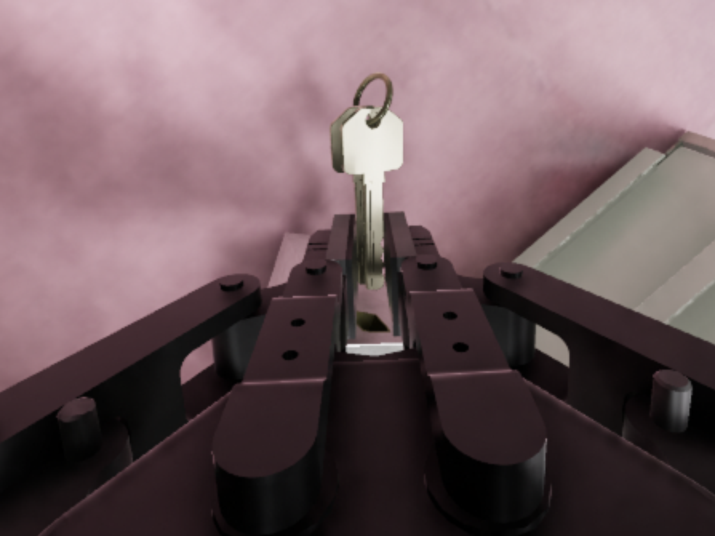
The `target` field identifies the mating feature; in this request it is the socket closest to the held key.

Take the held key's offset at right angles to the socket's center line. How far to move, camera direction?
13.0 mm toward the camera.
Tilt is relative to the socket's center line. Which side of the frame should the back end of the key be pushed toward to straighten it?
Right
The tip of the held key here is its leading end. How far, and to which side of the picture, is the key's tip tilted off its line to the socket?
20° to the right
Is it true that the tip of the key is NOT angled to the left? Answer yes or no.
yes
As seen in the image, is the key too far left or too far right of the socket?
Too far left
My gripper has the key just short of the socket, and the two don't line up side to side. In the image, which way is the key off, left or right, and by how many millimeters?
Left, 3.0 mm
